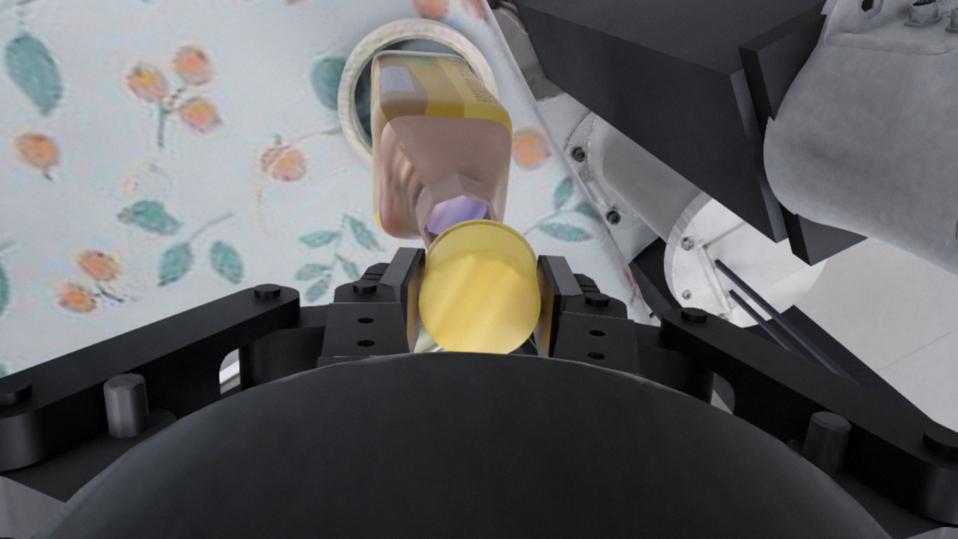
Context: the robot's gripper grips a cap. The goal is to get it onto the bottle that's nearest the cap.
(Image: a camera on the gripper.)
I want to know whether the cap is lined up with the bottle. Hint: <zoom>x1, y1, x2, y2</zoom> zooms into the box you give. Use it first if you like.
<zoom>370, 110, 610, 350</zoom>
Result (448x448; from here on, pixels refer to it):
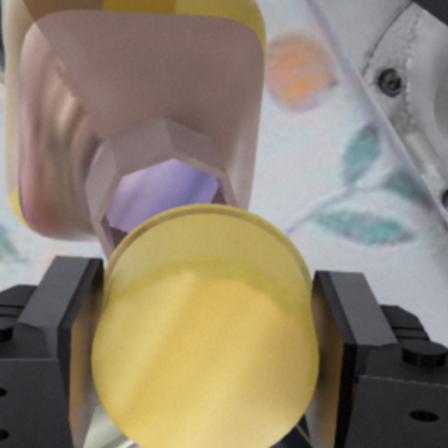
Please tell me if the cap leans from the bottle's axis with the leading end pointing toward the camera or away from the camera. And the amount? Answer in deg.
7.0 degrees away
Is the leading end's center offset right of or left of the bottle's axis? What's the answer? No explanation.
Right
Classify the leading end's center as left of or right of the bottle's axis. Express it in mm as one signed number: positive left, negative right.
-1.7
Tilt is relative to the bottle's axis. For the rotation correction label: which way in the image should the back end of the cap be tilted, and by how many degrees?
Right, 7.9°
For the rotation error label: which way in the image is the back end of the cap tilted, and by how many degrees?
Left, 7.9°
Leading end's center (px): [206, 306]
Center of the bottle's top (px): [168, 223]
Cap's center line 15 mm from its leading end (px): [205, 347]
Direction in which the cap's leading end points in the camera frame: [0.02, -0.38, 0.93]
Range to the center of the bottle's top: 20.5 cm
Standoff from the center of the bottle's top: 32.3 mm
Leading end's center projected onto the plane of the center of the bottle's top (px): [178, 223]
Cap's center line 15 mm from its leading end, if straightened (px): [223, 354]
